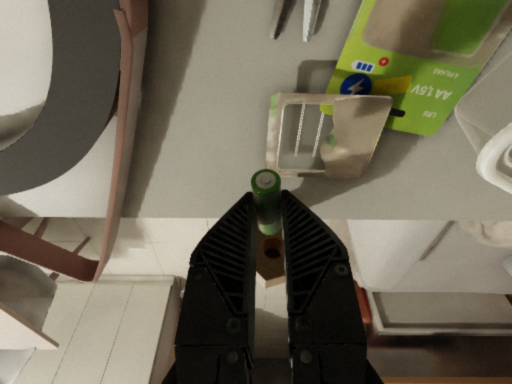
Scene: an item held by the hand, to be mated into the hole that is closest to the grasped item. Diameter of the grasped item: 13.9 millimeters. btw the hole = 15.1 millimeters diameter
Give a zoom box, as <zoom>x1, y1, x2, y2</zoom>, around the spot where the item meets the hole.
<zoom>230, 170, 330, 270</zoom>
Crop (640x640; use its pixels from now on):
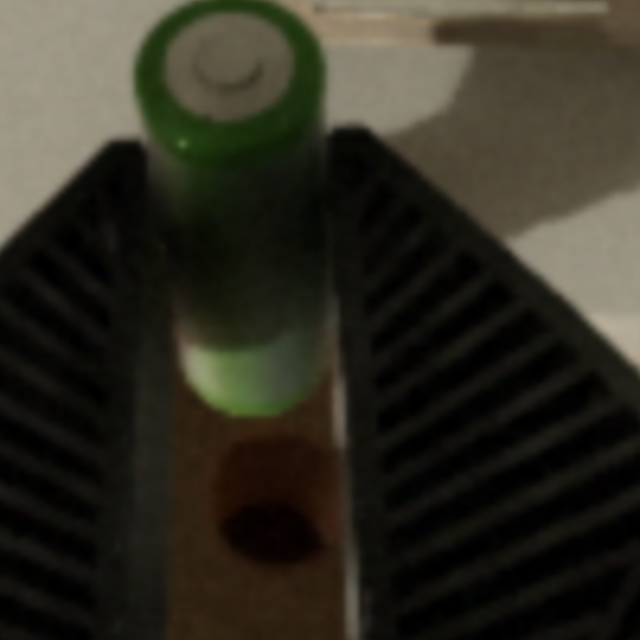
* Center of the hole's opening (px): (278, 497)
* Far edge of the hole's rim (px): (285, 431)
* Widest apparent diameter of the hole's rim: 138 px
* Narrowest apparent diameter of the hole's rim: 133 px
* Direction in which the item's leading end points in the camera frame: [0.08, 0.52, 0.85]
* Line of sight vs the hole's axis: 16 degrees
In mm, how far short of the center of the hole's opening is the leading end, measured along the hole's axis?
Can't tell exactly from this far: probably 29 to 50 mm. A closer look would help.
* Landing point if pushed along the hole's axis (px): (247, 454)
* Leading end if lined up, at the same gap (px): (292, 401)
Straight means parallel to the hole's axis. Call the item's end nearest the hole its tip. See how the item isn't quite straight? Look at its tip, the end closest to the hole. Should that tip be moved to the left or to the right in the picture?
Left
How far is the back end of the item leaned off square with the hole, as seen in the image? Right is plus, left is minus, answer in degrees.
-4°
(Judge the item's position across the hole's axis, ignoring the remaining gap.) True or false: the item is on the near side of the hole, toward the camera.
False
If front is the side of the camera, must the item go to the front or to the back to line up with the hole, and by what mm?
To the front, 4.4 mm.
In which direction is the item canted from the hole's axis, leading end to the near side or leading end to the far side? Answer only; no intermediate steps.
Near side
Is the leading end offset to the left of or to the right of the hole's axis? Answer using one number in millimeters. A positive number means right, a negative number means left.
-4.0
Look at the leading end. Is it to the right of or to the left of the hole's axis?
Left
